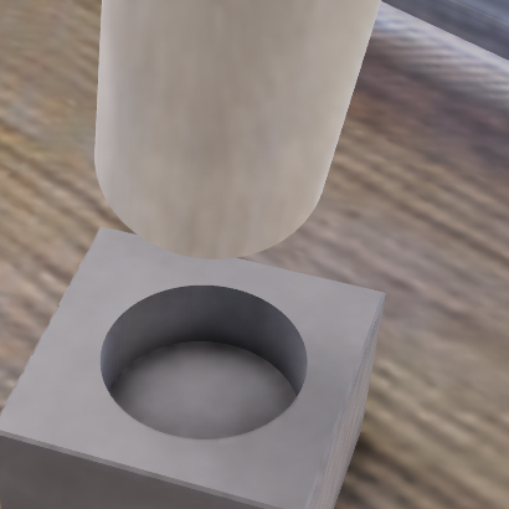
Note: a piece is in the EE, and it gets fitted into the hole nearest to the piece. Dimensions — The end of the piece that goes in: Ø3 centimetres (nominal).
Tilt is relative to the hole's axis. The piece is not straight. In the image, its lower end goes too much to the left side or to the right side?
left
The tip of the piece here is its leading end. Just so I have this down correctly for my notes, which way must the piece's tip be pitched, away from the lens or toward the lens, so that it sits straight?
Toward
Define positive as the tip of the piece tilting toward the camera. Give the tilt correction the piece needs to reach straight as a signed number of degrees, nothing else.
15
